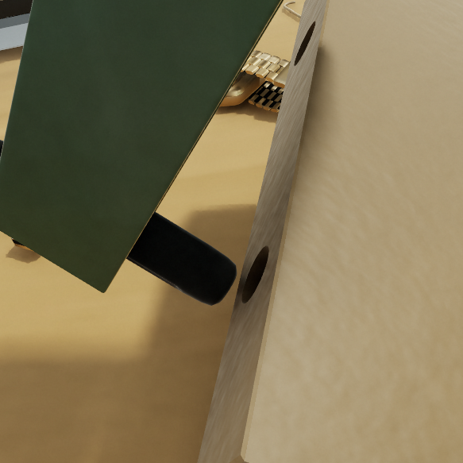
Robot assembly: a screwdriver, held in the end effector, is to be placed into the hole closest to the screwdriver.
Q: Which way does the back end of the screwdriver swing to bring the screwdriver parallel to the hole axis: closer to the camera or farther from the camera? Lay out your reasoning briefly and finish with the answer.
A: If it were straight, the screwdriver would be seen about 79° from end-on
It's seen about 81° from end-on
Its back end leans 81 - 79 = 2° farther from the camera, so its leading end points closer to the camera
So: Closer
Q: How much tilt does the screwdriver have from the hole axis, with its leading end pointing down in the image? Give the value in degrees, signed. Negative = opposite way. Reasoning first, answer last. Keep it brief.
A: Leading end at (227, 287)
10 mm back along its center line: (182, 260)
If it were straight, that would be at (179, 268)
The difference has a component of 8.5 px up in the image
At about 5.29 px/mm, that's 8.5 / 5.29 = 1.6 mm
Its back end leans asin(1.6 / 10) = 9° that way, so its leading end points down in the image
So: 9
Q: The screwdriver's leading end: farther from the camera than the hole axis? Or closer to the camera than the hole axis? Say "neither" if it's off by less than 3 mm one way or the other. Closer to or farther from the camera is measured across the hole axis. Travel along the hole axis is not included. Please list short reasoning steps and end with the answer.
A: Leading end at (227, 287), hole at (254, 274)
Gap along the axis ≈ 2.1 mm
Pushed straight in, it lands at (237, 291)
Its miss has a component of 9.7 px farther from the camera
Scale that way ≈ 1.14 px/mm
Offset = 9.7 / 1.14 = 8.5 mm
So: Farther
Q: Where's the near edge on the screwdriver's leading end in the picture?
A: (230, 289)
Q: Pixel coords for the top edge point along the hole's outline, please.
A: (266, 245)
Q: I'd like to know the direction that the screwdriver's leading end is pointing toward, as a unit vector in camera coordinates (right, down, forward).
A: [0.85, 0.51, 0.13]
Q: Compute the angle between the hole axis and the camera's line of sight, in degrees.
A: 77°
